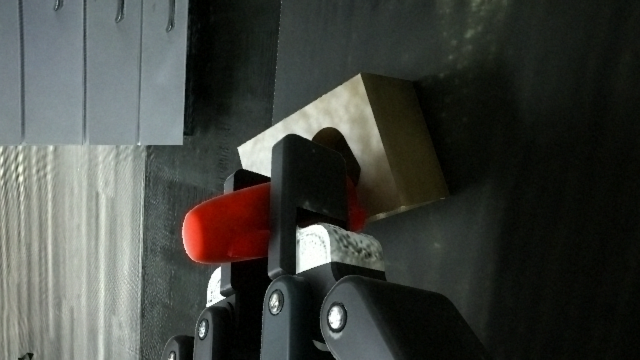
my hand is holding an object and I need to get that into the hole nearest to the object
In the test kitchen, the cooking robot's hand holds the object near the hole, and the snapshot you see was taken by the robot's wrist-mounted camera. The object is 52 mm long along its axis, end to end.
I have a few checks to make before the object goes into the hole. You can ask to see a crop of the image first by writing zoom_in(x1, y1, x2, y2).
zoom_in(160, 70, 440, 350)
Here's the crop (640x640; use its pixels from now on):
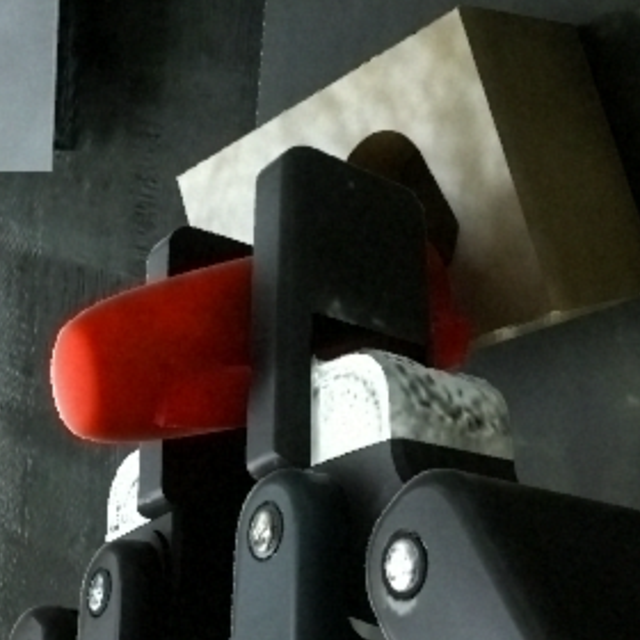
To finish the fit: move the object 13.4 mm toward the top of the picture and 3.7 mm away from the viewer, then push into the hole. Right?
No. Tilt the object's back end 5 degrees toward the viewer, pivoting on its leading end. Then make that move, and slide it straight in.
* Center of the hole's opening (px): [388, 217]
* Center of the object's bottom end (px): [416, 311]
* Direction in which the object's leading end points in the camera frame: [0.72, -0.11, 0.69]
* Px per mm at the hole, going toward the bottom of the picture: 7.2
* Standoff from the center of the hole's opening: 1.1 mm
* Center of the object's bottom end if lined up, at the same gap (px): [383, 217]
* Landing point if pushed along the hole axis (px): [421, 310]
